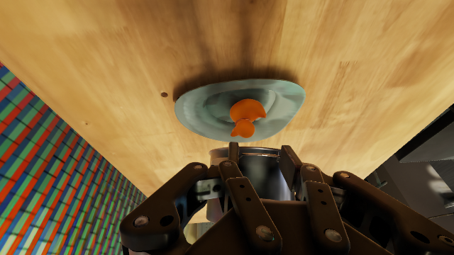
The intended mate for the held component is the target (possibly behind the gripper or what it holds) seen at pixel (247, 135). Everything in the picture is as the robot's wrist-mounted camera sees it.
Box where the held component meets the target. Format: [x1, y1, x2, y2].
[200, 90, 320, 210]
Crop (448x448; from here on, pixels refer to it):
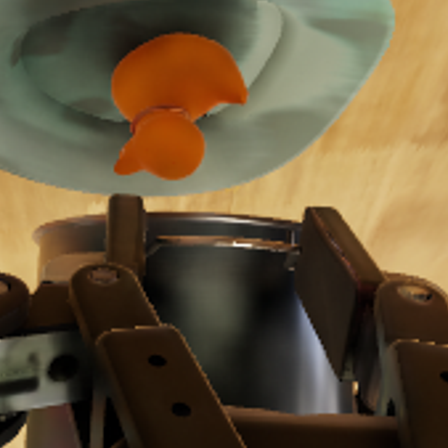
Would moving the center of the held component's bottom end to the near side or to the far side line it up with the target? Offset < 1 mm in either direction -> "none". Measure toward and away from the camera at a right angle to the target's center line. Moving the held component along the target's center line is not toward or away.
far side
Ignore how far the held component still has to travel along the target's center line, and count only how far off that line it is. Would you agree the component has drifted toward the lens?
Yes
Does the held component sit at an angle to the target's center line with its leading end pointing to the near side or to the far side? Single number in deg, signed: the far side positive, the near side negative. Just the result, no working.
-20.5
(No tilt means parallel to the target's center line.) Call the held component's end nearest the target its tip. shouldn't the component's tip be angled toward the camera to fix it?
no
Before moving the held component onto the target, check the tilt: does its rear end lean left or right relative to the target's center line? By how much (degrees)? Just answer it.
left, 10.6°
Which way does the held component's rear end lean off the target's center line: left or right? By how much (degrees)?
left, 10.6°
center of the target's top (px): (175, 171)
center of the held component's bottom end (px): (190, 242)
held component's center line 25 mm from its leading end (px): (189, 327)
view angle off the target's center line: 54.2°
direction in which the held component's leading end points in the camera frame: [0.05, -0.95, 0.30]
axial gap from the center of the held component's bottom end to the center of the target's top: 33.4 mm
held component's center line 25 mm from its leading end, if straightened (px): (203, 319)
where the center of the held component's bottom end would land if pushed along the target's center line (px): (175, 155)
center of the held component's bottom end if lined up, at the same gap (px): (190, 257)
